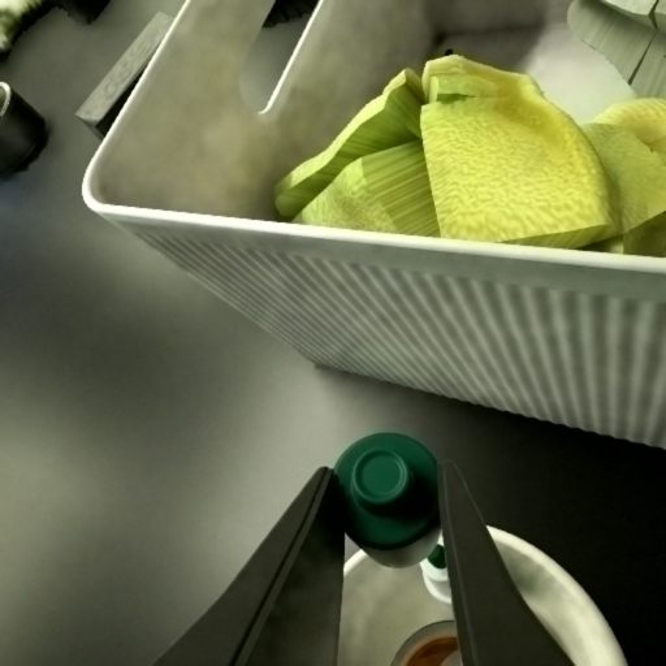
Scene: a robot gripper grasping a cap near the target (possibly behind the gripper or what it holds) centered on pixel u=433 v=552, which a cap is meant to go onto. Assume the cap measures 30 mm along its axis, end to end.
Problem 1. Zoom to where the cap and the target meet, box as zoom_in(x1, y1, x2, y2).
zoom_in(310, 450, 470, 610)
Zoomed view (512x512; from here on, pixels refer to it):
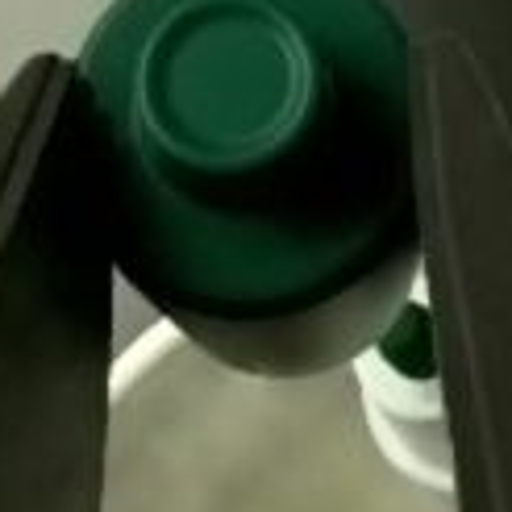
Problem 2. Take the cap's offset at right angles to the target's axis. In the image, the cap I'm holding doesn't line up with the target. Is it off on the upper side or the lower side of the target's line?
upper
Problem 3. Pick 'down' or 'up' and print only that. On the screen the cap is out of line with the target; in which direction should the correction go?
down
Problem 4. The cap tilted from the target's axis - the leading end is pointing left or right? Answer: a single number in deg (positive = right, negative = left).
-11
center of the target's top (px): [396, 327]
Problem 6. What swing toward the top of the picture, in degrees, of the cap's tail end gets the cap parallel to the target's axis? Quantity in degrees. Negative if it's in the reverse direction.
-5
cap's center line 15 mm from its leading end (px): [255, 161]
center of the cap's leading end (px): [283, 236]
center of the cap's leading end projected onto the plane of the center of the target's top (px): [402, 305]
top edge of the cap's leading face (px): [277, 102]
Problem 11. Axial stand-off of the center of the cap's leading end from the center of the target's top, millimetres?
Can't tell exactly from nearly end-on: probably 20 to 36 mm. A side view would help.
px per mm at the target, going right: 12.9
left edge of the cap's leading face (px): [148, 238]
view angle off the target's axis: 15°
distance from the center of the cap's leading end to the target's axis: 2 mm
